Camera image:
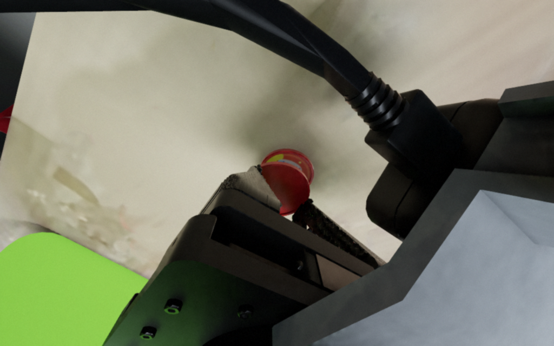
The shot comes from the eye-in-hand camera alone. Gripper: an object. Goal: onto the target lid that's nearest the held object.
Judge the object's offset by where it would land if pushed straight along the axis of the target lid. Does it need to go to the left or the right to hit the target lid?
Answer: right

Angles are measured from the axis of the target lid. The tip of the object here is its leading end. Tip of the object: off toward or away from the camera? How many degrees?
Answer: Away, 4.0°

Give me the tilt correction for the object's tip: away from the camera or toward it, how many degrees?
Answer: Toward the camera, 4.0°

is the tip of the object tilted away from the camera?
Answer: yes

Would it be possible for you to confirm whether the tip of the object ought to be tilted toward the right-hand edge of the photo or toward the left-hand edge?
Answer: It ought to be tilted toward the right-hand edge.

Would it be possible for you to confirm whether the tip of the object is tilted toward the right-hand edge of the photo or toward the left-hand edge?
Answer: It is tilted toward the left-hand edge.

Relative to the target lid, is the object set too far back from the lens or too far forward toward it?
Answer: Too far forward toward the lens, 7.3 mm.

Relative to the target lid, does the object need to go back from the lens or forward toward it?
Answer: Back from the lens, 7.3 mm.
